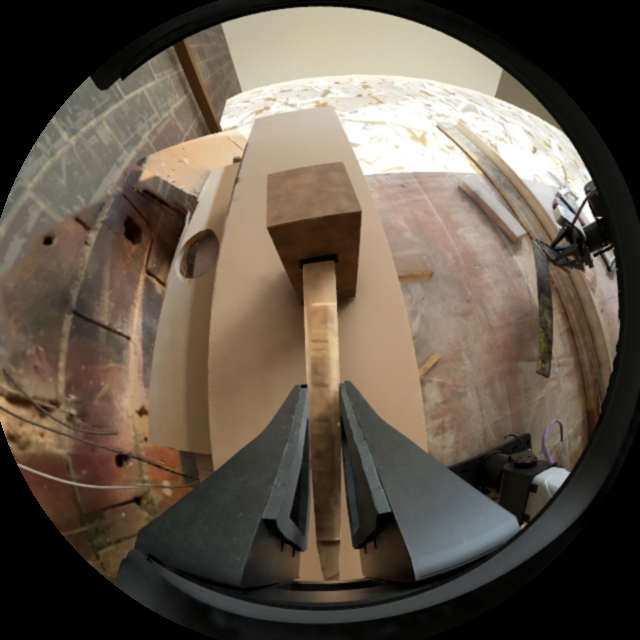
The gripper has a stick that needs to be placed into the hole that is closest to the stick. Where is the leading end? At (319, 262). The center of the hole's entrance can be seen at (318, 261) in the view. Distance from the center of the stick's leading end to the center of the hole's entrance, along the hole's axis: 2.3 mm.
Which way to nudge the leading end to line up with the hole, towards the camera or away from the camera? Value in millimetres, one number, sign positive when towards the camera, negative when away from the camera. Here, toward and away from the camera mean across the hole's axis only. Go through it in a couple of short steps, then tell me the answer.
Leading end at (319, 262), hole at (318, 261)
Gap along the axis ≈ 2.3 mm
Pushed straight in, it lands at (318, 259)
Its miss has a component of 2.0 px towards the camera
Scale that way ≈ 1.06 px/mm
Offset = 2.0 / 1.06 = 1.9 mm
Answer: -1.9
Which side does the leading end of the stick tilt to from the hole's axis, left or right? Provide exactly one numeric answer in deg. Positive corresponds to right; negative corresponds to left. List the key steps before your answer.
Leading end at (319, 262)
50 mm back along its center line: (324, 358)
If it were straight, that would be at (334, 356)
The difference has a component of 9.8 px left
At about 2.25 px/mm, that's 9.8 / 2.25 = 4.4 mm
Its rear end leans asin(4.4 / 50) = 5° that way, so its leading end points right
Answer: +5
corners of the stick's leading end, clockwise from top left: (303, 261), (334, 259), (334, 263), (304, 265)
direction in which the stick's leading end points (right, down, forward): [-0.05, -0.94, 0.33]
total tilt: 5°
